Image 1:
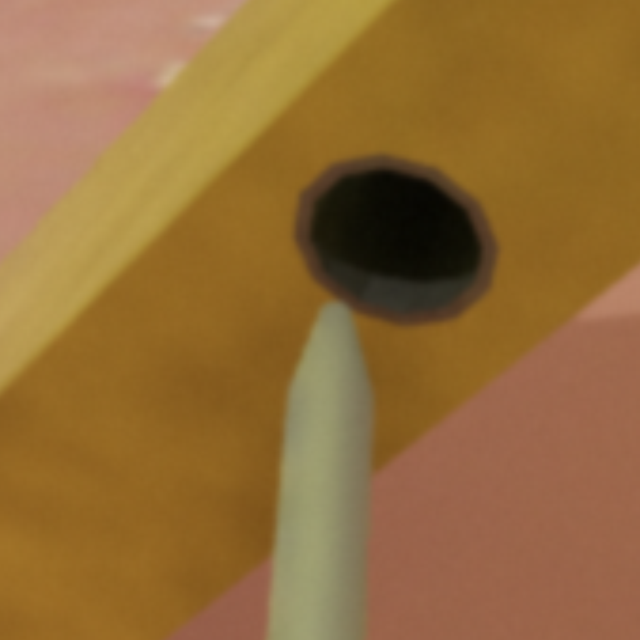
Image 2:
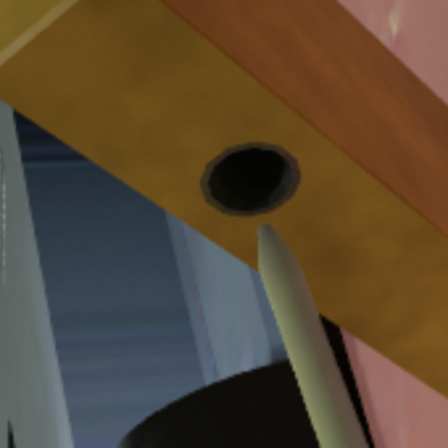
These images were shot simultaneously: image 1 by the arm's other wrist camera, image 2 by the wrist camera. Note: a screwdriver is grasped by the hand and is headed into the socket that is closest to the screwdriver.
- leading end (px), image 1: [335, 314]
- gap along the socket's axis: 5.6 mm
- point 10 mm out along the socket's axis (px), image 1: [344, 363]
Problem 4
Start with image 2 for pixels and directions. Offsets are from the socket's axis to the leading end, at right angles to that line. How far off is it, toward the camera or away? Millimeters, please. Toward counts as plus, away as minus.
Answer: -1.8 mm
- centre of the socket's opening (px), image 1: [394, 242]
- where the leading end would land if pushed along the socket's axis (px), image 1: [364, 248]
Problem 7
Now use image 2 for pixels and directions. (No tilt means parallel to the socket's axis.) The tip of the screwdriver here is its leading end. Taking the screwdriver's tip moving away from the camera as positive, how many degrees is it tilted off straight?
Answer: 13°
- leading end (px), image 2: [265, 229]
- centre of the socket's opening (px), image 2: [251, 180]
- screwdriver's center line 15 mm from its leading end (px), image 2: [294, 311]
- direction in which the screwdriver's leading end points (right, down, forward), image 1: [0.04, -0.61, 0.79]
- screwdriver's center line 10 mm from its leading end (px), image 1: [327, 439]
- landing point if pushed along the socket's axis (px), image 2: [254, 191]
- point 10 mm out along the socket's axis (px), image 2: [271, 248]
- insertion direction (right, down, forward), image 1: [0.27, -0.63, 0.73]
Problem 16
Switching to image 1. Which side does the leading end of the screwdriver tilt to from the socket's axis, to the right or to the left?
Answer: left
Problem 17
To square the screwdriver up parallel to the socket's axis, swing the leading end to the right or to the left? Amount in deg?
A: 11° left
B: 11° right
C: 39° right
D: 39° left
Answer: B
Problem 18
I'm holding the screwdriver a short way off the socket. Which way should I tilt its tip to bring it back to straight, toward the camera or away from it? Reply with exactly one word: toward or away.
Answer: toward
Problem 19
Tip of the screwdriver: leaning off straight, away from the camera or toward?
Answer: Away
